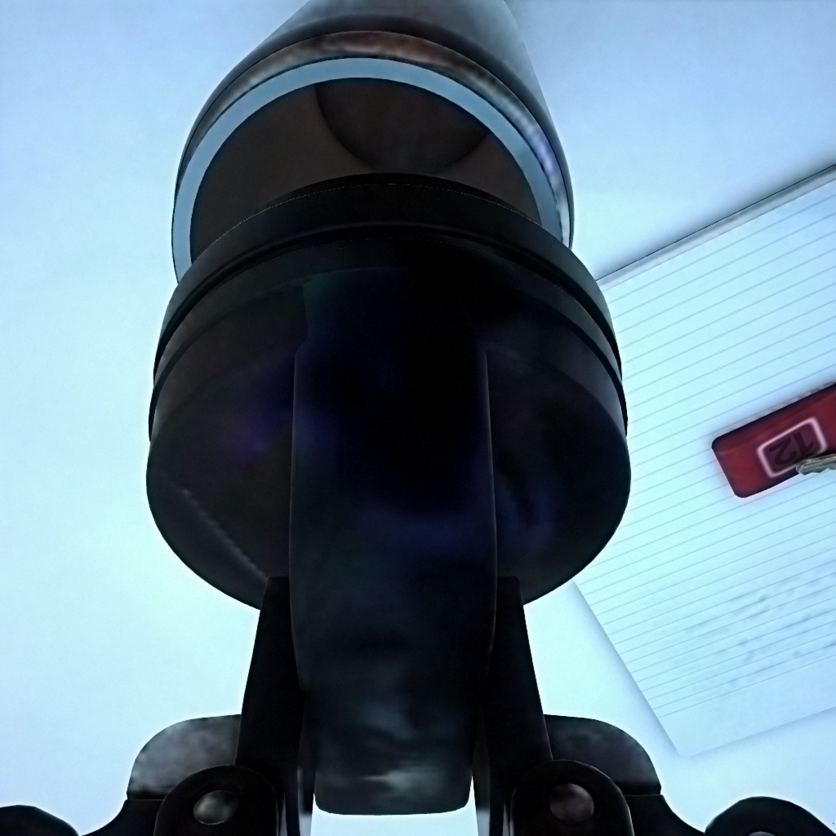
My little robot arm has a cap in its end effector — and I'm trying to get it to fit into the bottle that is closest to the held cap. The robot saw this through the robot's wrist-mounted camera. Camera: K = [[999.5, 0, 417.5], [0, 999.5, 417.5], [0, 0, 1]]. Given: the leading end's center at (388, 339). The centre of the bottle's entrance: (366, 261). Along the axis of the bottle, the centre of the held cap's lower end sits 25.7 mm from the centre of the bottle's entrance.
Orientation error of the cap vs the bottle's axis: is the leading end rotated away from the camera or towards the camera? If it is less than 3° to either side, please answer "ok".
Towards

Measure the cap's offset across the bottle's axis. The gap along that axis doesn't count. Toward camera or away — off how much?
4 mm away from the camera.

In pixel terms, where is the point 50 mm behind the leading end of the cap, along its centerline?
(391, 578)

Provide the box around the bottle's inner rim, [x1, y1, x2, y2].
[188, 75, 544, 417]

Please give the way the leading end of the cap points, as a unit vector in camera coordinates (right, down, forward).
[-0.03, -0.74, 0.67]

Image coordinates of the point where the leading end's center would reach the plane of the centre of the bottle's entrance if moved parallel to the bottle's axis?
(396, 286)
